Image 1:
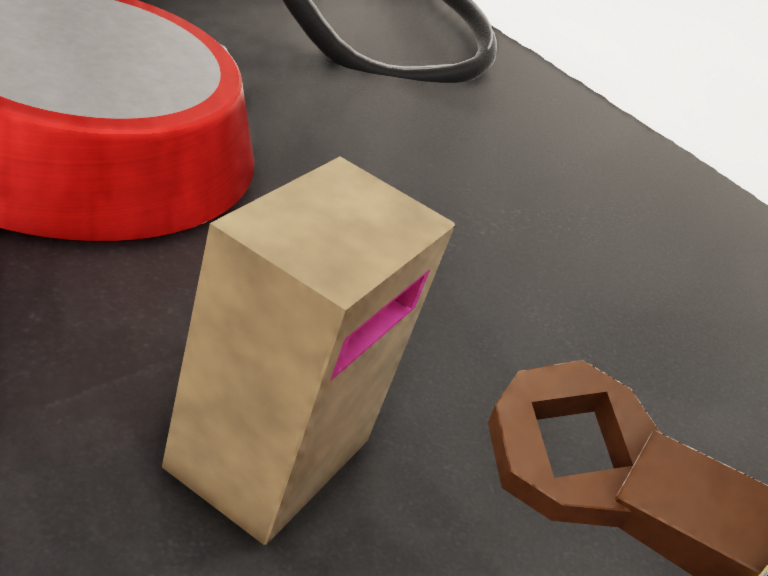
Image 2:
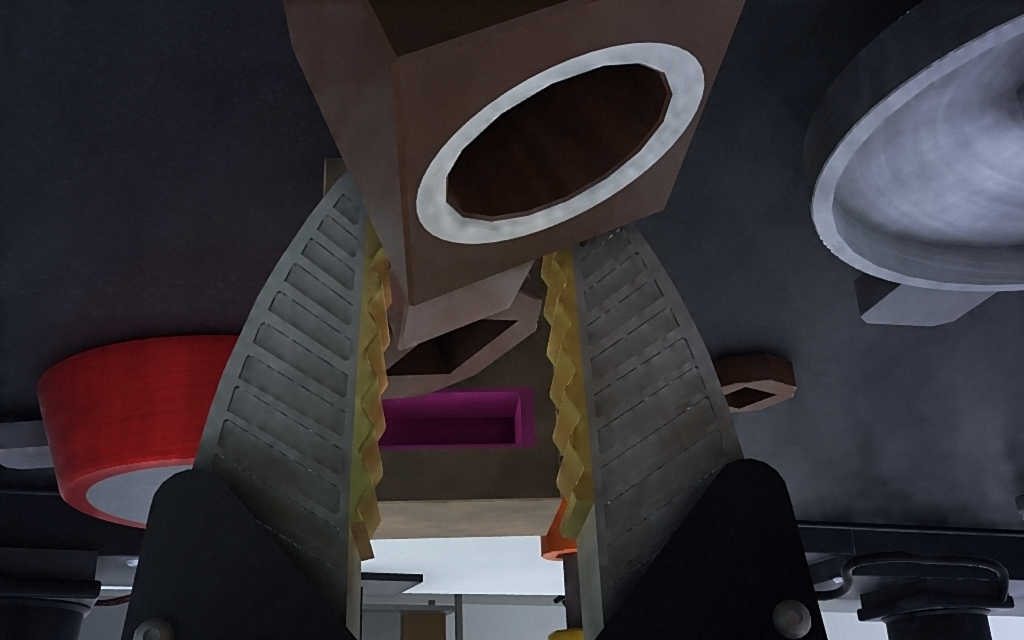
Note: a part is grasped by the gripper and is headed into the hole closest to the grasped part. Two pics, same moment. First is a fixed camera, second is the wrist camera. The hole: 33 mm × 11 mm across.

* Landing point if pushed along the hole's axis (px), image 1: (384, 321)
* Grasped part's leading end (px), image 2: (437, 361)
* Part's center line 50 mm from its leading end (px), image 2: (436, 226)
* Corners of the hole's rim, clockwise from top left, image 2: (358, 393), (520, 391), (522, 443), (357, 446)
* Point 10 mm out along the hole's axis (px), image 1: (419, 344)
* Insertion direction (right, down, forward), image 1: [-0.82, -0.51, 0.28]
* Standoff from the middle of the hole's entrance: 31.9 mm
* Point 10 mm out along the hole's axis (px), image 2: (440, 402)
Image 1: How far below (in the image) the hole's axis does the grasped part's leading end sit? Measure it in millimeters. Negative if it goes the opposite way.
-0.1
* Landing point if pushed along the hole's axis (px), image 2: (437, 417)
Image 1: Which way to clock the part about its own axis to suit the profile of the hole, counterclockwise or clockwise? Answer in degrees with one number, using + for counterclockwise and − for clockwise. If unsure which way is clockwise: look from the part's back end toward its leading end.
-22
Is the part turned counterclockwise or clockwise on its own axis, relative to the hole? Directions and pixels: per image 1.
Counterclockwise
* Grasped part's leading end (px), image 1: (502, 397)
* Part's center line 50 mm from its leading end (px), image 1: (714, 530)
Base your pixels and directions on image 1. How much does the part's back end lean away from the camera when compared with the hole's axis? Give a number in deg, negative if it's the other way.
0
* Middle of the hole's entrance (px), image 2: (439, 418)
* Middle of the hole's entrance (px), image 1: (383, 321)
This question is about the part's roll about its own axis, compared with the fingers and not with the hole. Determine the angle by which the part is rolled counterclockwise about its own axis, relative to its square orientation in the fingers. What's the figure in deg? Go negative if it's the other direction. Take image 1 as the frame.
22
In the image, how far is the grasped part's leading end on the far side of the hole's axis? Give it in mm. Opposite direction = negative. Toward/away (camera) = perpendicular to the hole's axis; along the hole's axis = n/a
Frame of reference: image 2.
0.2
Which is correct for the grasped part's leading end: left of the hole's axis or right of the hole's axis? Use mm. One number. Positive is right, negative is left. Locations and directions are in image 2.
-0.5
